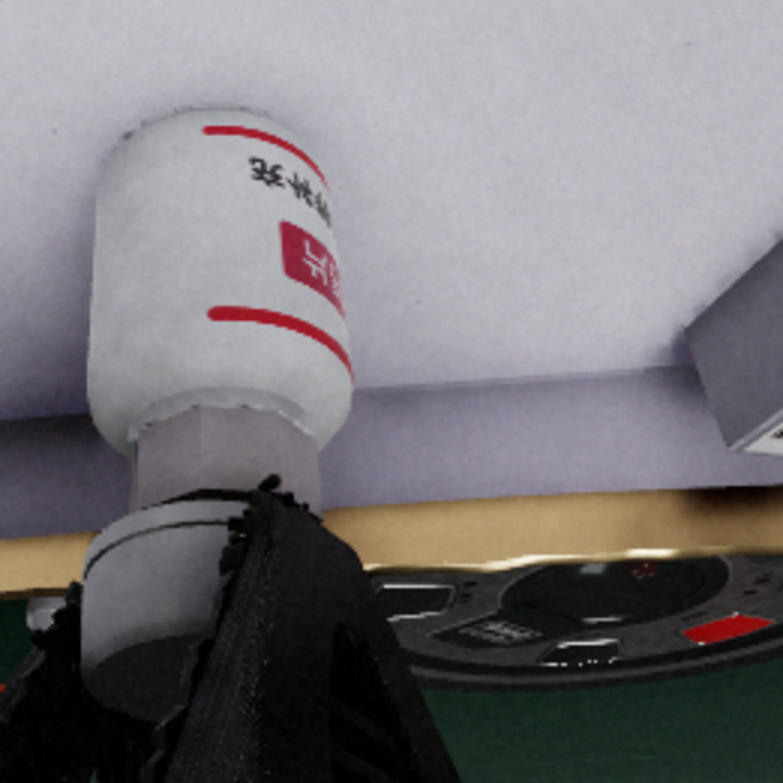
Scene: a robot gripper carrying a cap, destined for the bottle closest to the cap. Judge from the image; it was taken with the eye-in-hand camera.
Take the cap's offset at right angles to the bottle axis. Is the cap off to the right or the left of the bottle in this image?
The left
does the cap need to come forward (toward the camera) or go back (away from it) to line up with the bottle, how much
forward, 1.8 mm
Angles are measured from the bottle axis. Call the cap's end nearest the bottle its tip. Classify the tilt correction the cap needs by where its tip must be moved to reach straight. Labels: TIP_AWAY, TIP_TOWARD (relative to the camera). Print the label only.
TIP_TOWARD
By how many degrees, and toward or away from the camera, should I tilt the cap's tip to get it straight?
5 degrees, toward the camera.
